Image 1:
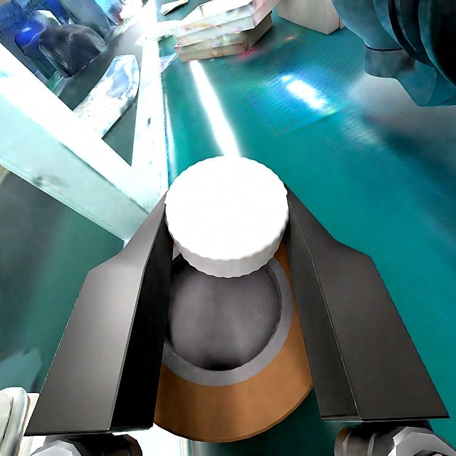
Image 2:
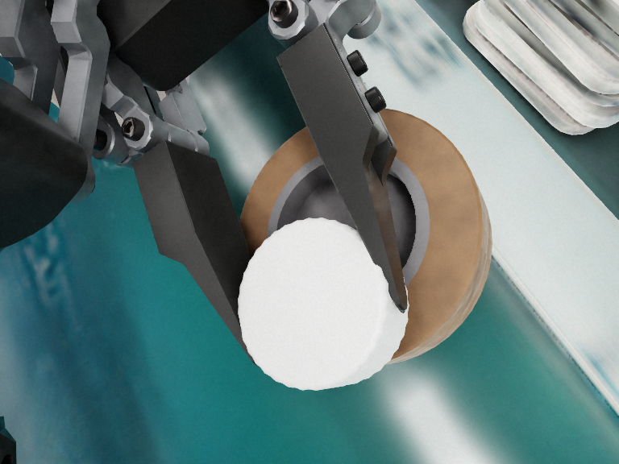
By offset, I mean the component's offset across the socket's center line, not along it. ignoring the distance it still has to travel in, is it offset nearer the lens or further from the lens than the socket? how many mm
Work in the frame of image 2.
nearer the lens, 11.2 mm
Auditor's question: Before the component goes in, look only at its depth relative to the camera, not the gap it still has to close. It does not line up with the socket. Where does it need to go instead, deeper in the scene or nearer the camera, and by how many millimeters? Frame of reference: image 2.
Deeper in the scene, 11.2 mm
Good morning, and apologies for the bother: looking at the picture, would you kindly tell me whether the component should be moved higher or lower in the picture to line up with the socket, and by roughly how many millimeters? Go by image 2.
Higher, by 19.0 mm
